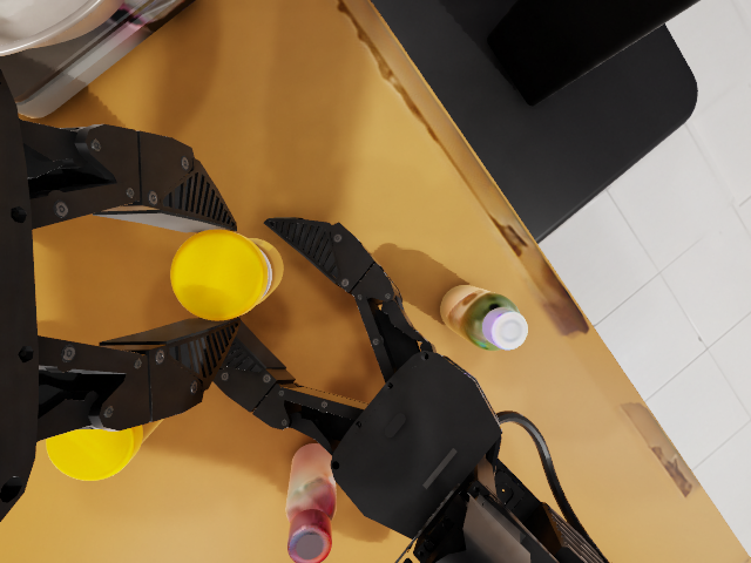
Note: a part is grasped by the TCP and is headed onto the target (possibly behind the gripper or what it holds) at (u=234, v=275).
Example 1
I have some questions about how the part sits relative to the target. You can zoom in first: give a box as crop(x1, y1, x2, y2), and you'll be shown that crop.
crop(170, 190, 300, 320)
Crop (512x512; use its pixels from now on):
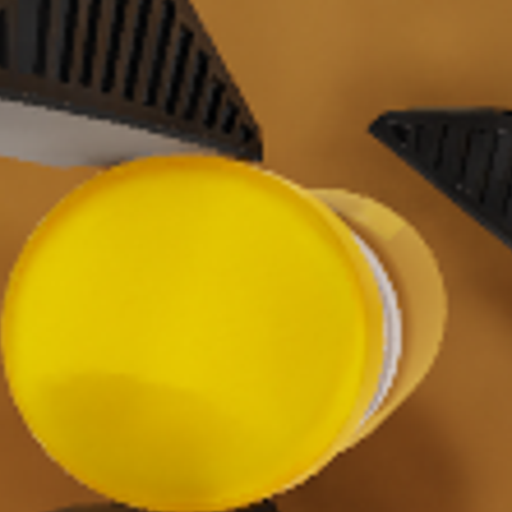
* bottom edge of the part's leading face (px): (216, 504)
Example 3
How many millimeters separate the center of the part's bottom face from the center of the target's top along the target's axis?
Hard to tell from nearly end-on: roughly 4 to 28 mm. A side view would help.
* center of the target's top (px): (251, 336)
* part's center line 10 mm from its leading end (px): (187, 334)
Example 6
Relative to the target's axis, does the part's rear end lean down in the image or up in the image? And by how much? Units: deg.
up, 5 degrees
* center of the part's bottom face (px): (213, 334)
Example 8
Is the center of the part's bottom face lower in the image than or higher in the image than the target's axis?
higher
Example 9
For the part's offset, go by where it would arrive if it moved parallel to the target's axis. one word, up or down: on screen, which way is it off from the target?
up
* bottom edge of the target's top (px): (256, 474)
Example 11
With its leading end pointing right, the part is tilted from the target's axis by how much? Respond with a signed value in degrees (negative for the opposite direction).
4
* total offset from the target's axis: 2.3 mm
